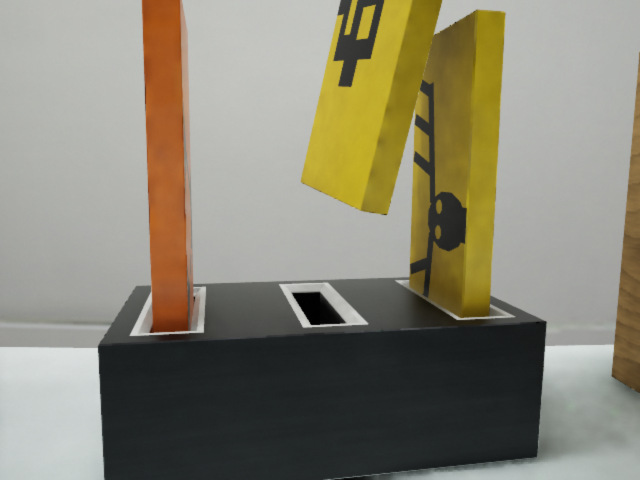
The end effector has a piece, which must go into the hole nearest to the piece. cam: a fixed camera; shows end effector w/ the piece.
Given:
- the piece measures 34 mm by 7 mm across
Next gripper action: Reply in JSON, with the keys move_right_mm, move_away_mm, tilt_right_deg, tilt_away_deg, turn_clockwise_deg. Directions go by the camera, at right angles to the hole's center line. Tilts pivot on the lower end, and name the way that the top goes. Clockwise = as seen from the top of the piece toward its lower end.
{"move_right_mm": -4.9, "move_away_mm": 1.3, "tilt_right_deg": -12, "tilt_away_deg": 3, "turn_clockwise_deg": 13}

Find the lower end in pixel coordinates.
[339, 197]

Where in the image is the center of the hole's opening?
[317, 301]

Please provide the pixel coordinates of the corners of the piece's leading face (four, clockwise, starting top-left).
[299, 182], [323, 186], [388, 215], [360, 211]

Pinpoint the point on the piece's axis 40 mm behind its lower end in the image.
[380, 22]

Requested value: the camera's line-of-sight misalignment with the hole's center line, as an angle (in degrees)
76°

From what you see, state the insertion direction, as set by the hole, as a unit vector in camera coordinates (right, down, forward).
[-0.01, 0.99, 0.14]

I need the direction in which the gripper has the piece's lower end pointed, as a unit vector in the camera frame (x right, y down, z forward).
[-0.22, 0.96, 0.19]

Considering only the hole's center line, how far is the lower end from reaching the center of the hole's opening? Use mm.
25.6 mm

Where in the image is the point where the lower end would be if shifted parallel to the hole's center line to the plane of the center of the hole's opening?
[337, 303]

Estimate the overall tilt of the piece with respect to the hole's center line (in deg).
13°

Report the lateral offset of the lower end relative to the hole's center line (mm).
5.1 mm
